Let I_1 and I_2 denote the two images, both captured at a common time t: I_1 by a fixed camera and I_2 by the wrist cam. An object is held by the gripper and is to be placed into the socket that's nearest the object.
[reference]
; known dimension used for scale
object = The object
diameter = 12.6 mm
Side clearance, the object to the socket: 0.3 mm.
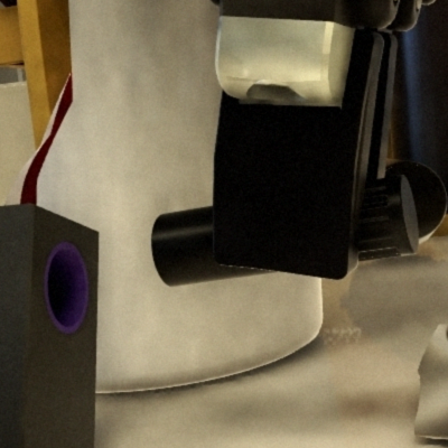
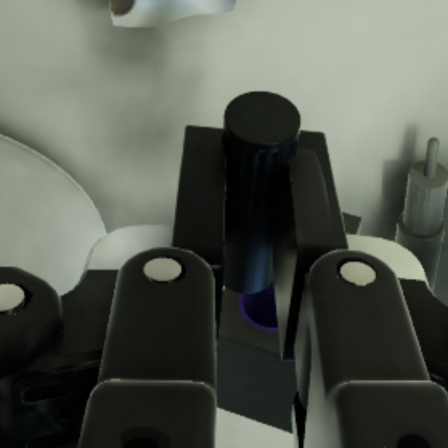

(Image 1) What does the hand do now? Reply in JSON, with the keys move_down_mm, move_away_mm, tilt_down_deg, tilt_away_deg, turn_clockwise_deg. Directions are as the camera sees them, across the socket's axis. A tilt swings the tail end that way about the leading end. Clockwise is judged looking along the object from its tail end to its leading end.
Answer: {"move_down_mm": 4.9, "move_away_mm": -5.4, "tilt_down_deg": 3, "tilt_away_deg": 4, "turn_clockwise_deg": 0}
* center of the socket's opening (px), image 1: [67, 287]
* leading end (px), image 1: [167, 250]
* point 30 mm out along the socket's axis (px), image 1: [237, 274]
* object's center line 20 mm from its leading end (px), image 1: [277, 233]
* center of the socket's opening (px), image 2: [273, 301]
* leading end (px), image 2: [245, 267]
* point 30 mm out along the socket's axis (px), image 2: [279, 205]
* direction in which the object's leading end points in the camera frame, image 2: [-0.11, 0.73, 0.68]
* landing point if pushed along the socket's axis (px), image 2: [244, 316]
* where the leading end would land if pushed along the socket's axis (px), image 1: [80, 257]
